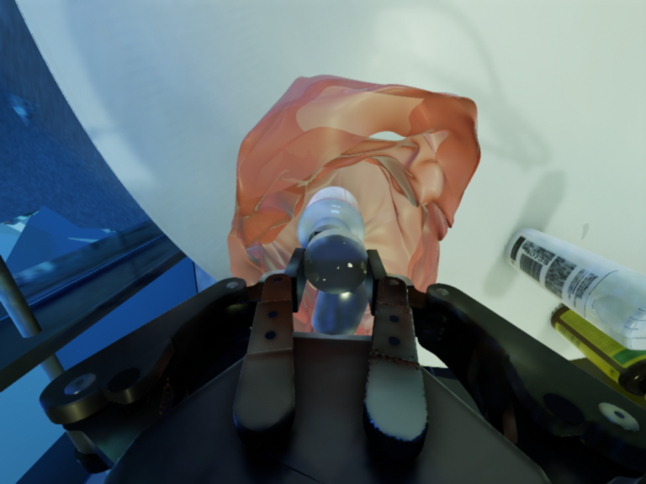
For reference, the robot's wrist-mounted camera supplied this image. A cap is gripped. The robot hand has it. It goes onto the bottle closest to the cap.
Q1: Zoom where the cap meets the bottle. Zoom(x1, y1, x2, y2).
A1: zoom(300, 200, 410, 310)
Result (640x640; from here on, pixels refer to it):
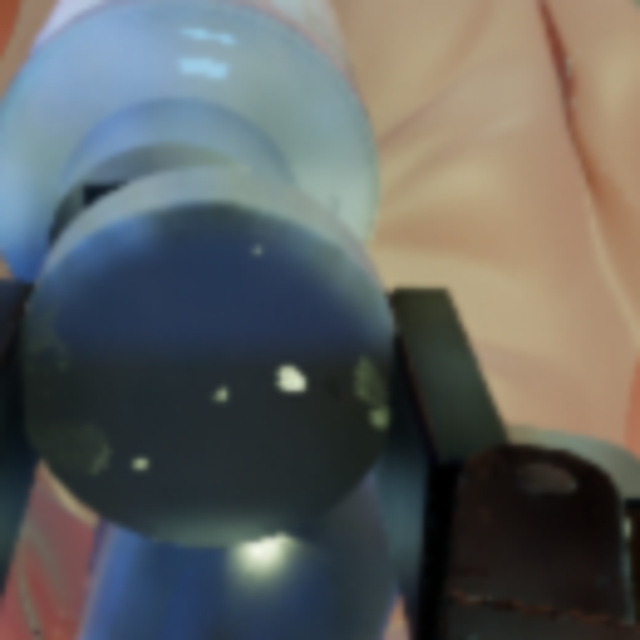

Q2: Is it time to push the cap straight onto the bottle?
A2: Not yet. Tilt the cap's back end 3° to the far side, pivoting on its leading end. Shift the cap 5 mm left. Then slide it straight on.

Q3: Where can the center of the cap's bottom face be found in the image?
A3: (207, 339)

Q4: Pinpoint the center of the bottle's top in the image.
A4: (171, 261)

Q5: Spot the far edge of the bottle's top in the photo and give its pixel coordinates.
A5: (163, 371)

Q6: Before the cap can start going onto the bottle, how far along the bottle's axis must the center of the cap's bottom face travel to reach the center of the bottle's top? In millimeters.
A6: 20 mm

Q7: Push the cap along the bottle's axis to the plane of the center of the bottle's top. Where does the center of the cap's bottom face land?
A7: (211, 263)

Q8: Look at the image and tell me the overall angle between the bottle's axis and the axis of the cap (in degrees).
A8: 3°
